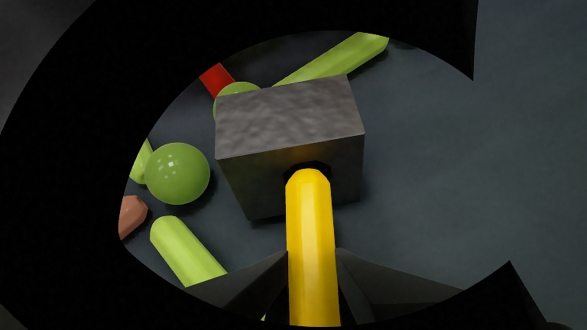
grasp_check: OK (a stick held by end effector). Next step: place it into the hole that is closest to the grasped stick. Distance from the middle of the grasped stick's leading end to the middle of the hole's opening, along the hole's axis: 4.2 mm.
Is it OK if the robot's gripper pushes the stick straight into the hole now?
Not yet. Swing the stick's tail end 7° to the right and 11° nearer to the camera, pivoting on its leading end. Move the stick 9 mm further from the camera. Then guide it straight in.

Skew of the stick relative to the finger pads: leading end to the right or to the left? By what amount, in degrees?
0°

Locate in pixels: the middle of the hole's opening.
x=307, y=176

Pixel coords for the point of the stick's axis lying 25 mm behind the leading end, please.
x=310, y=233

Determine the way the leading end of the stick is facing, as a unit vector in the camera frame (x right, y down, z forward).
[-0.03, -0.91, 0.42]

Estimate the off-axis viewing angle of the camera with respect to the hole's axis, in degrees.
56

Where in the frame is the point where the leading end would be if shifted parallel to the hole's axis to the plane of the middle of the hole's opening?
x=305, y=165

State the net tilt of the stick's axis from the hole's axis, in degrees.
13
